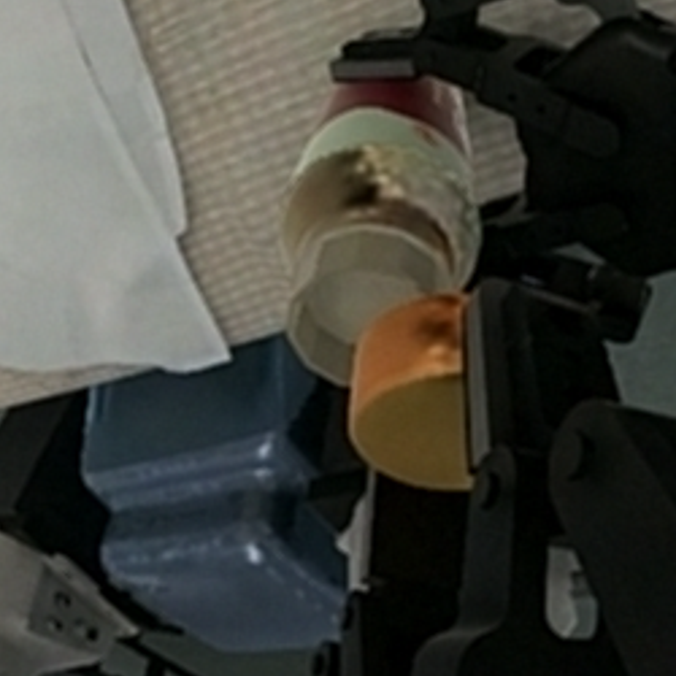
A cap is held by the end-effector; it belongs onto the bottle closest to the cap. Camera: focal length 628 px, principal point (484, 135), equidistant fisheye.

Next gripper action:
Tilt the cap's rear end 5.2 degrees closer to the camera, pivoting on its leading end. Shift the cap 18.4 mm left. Then slide it straight on.
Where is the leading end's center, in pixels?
(456, 365)
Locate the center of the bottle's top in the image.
(367, 333)
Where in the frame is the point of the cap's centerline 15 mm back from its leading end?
(458, 424)
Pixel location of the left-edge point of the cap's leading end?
(355, 360)
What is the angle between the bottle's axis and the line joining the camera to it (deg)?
40.4 degrees
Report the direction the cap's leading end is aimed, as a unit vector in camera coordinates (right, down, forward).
[-0.06, -0.46, 0.89]
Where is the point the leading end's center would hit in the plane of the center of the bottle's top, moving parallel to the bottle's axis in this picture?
(454, 342)
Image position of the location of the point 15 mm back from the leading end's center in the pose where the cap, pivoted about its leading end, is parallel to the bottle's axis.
(459, 419)
